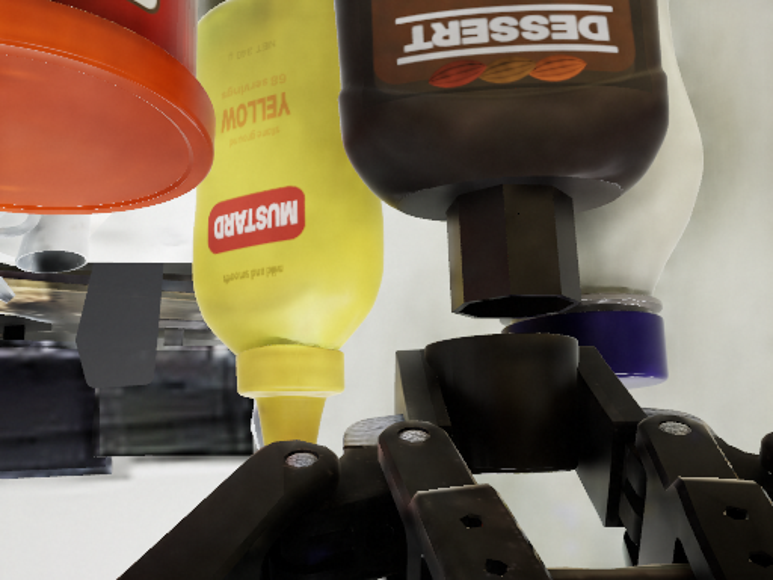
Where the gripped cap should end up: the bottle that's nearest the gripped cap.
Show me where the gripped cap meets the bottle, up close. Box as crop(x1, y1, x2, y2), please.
crop(340, 220, 630, 510)
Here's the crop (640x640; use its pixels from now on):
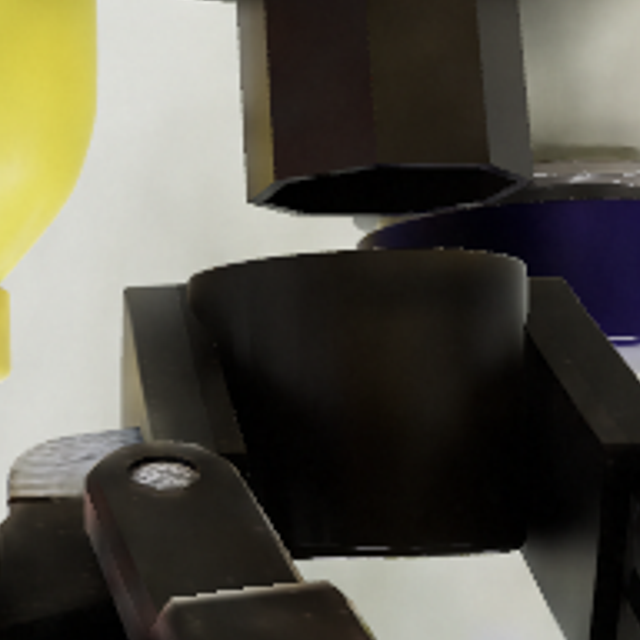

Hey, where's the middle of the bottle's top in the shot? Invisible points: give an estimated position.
(388, 192)

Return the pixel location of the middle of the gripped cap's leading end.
(354, 273)

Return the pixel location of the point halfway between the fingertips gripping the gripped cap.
(337, 374)

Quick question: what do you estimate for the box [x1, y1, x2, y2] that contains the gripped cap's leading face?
[187, 247, 525, 294]

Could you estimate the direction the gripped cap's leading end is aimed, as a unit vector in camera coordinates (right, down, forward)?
[-0.03, -0.98, 0.21]

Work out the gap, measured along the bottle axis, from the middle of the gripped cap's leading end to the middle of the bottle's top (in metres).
0.007 m

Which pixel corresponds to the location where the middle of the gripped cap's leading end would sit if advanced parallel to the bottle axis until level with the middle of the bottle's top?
(349, 205)

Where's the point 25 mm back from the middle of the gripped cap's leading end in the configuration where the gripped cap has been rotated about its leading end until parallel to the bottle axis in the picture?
(372, 541)

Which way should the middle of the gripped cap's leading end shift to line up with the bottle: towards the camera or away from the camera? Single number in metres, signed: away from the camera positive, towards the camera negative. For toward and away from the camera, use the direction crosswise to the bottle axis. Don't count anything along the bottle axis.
-0.005

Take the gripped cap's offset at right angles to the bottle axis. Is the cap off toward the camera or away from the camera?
away from the camera

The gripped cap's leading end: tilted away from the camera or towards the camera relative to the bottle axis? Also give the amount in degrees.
Towards, 1°

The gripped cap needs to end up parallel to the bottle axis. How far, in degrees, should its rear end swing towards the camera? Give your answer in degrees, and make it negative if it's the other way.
1
